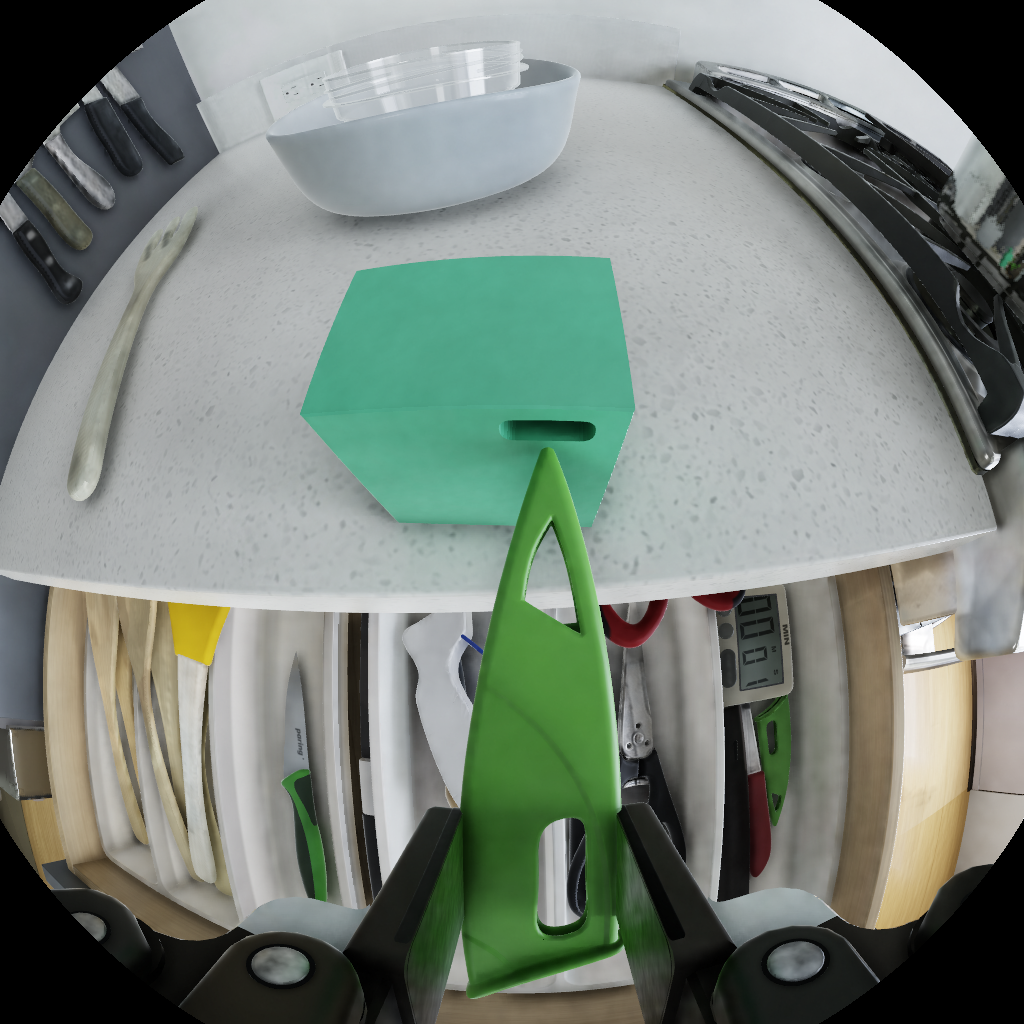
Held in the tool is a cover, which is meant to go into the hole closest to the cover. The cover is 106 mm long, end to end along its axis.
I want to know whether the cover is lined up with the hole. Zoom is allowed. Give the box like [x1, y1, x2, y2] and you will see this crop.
[330, 280, 800, 750]
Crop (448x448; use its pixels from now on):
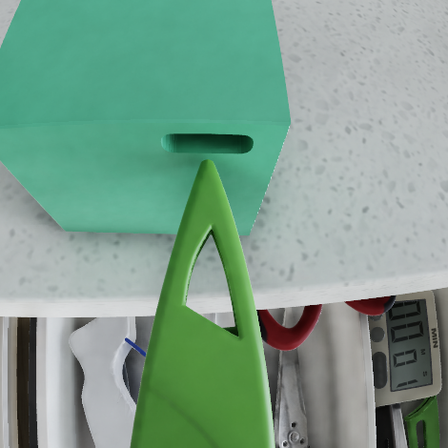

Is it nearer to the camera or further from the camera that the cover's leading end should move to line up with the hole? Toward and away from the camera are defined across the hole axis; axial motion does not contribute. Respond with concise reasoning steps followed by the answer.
Leading end at (207, 164), hole at (207, 143)
Gap along the axis ≈ 1.3 mm
Pushed straight in, it lands at (207, 158)
Its miss has a component of 14.3 px further from the camera
Scale that way ≈ 2.88 px/mm
Offset = 14.3 / 2.88 = 5.0 mm
So: Nearer

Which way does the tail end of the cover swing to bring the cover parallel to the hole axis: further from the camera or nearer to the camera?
Nearer

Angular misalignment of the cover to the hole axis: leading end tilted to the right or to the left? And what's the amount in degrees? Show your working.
Leading end at (207, 164)
30 mm back along its center line: (202, 336)
If it were straight, that would be at (204, 336)
The difference has a component of 1.5 px to the left
At about 6.32 px/mm, that's 1.5 / 6.32 = 0.2 mm
Its tail end leans asin(0.2 / 30) = 0° that way
So: 0°
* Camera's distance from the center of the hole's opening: 6.7 cm
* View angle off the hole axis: 58°
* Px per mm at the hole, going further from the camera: 3.1
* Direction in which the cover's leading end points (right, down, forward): [0.05, -0.96, 0.29]
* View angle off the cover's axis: 65°
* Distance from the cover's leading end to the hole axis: 5.0 mm
